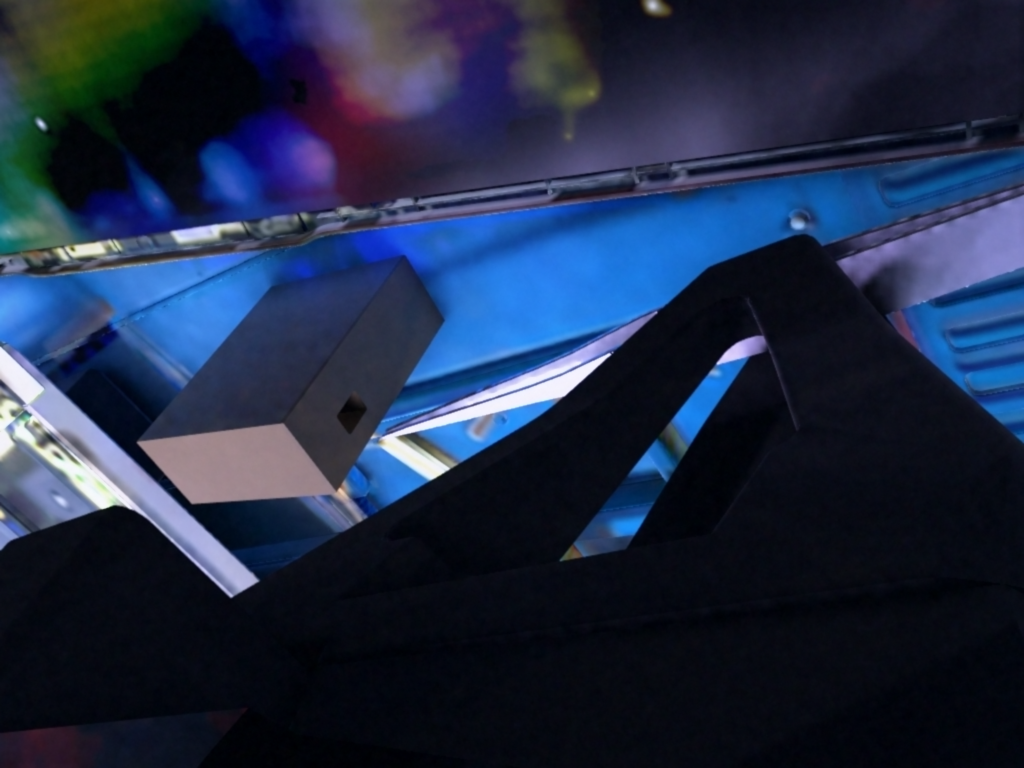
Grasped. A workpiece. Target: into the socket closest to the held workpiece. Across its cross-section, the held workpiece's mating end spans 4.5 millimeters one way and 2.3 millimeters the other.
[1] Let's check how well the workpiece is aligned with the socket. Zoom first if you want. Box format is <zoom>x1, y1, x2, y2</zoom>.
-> <zoom>300, 330, 510, 540</zoom>
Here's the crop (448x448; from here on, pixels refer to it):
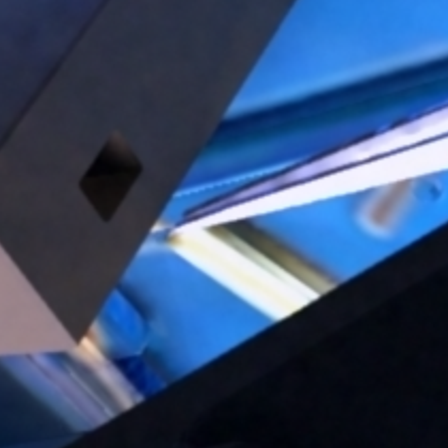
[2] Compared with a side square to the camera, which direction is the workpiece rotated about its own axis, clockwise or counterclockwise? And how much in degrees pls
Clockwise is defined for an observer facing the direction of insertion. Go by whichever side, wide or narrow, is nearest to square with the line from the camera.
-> Counterclockwise, 30 deg
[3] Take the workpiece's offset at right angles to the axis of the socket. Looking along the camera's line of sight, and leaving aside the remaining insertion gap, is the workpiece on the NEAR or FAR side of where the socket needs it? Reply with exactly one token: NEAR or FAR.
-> FAR
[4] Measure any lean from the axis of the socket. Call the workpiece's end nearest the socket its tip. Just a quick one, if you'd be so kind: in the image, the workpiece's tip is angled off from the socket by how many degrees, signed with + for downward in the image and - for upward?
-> +9°
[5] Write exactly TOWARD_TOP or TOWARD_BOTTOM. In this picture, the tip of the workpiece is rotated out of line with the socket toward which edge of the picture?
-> TOWARD_BOTTOM
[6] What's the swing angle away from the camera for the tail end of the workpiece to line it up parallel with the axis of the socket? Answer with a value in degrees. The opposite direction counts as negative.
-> 3
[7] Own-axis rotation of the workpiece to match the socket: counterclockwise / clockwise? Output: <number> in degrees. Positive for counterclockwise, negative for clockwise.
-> 2
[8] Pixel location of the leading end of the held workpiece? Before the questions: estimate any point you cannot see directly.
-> (181, 220)
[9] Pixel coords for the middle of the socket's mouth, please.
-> (111, 176)
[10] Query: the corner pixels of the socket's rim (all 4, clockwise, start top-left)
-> (116, 127), (144, 167), (106, 225), (76, 185)
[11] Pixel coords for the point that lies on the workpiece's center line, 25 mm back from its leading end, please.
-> (428, 139)
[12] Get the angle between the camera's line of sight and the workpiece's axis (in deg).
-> 47 deg
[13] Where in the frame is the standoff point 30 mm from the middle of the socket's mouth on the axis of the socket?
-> (442, 133)
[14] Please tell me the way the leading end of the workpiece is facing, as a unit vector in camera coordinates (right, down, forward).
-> [-0.78, 0.26, 0.57]
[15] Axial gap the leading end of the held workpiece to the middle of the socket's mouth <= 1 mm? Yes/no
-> Yes
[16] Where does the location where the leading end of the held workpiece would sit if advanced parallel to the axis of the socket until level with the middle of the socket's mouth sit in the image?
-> (178, 221)
